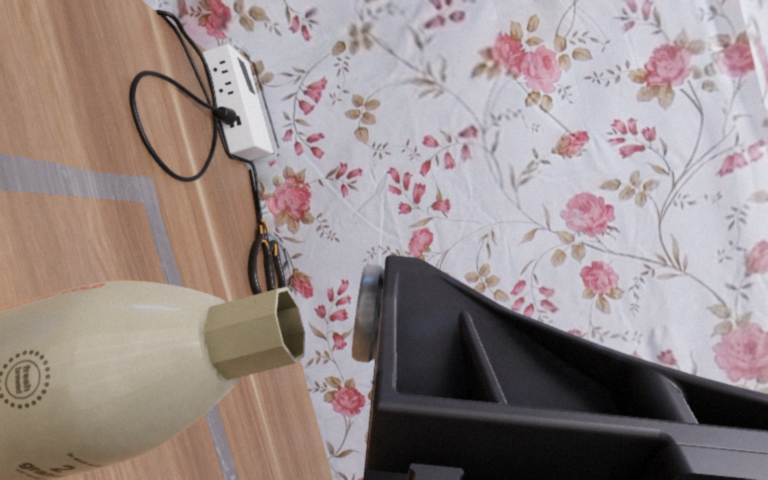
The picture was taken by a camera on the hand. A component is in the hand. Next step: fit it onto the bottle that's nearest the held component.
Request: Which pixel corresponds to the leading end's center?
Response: (358, 311)
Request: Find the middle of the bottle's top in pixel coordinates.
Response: (291, 323)
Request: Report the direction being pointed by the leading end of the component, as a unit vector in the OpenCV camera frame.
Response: [-0.99, -0.12, 0.02]
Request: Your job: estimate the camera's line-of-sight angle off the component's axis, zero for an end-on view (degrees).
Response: 87.1 deg
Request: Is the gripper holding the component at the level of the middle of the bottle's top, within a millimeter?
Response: no
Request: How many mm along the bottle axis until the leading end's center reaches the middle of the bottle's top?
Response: 24.4 mm
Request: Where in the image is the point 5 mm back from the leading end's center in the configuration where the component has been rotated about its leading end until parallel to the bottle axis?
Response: (372, 307)
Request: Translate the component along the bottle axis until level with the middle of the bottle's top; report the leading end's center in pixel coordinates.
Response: (292, 328)
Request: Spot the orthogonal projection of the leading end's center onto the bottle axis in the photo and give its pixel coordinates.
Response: (357, 306)
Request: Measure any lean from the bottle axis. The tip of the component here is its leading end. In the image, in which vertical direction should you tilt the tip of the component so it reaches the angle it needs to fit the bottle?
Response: Down
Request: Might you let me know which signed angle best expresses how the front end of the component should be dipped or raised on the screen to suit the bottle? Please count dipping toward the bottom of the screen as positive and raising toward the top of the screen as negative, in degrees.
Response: +21.5°
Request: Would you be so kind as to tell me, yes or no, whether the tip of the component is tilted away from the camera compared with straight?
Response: No
